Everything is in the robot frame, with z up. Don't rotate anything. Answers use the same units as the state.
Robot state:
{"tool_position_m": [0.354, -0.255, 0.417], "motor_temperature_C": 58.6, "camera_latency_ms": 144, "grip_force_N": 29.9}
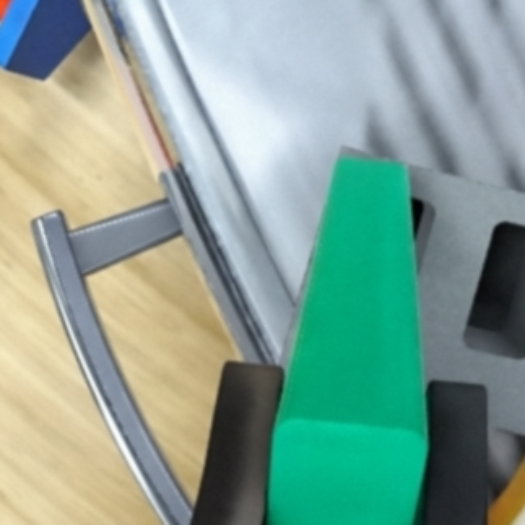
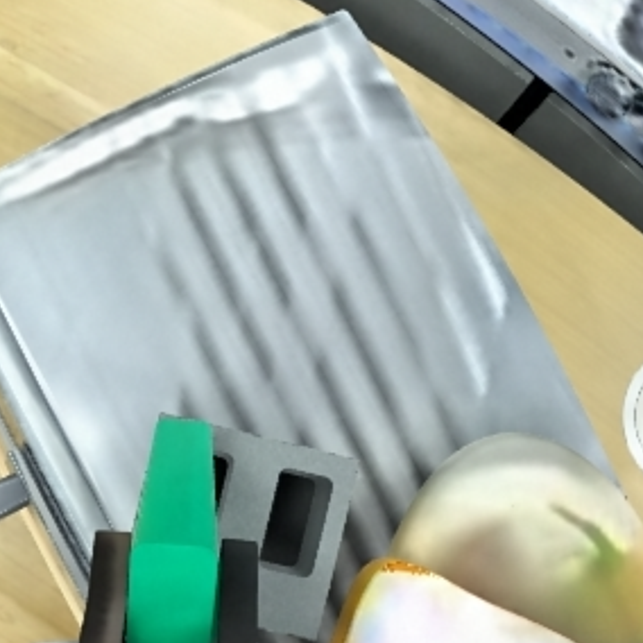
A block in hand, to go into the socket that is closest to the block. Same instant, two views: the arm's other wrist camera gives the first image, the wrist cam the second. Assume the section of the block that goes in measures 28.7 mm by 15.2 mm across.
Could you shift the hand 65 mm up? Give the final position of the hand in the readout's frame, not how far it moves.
[0.354, -0.255, 0.482]
